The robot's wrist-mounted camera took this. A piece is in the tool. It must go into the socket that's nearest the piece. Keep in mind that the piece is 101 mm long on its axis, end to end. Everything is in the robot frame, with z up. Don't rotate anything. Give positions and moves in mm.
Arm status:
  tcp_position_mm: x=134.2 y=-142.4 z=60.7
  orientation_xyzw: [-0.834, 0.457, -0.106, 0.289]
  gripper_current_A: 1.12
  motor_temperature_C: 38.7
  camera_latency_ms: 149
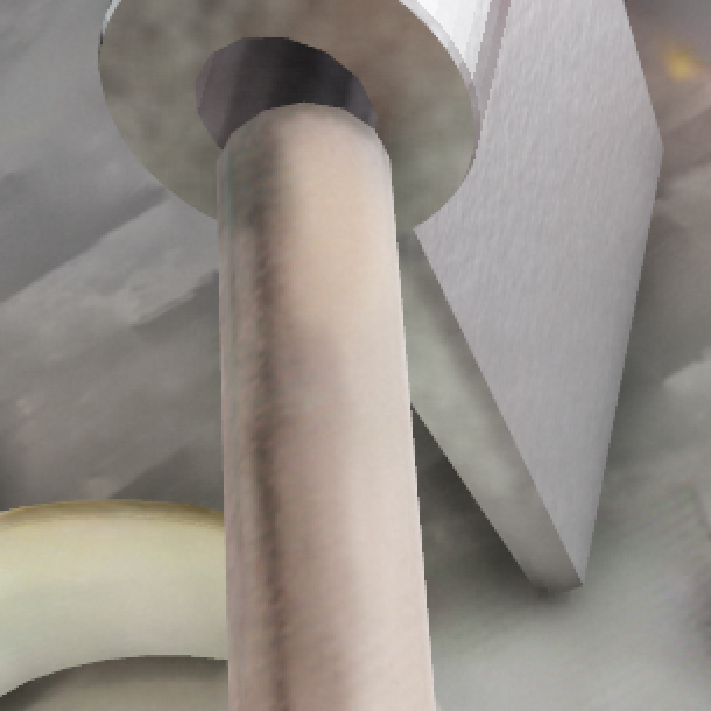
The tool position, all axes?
x=134.2 y=-142.4 z=60.7
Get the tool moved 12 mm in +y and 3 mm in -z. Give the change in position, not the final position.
x=0.0 y=12.0 z=-3.0
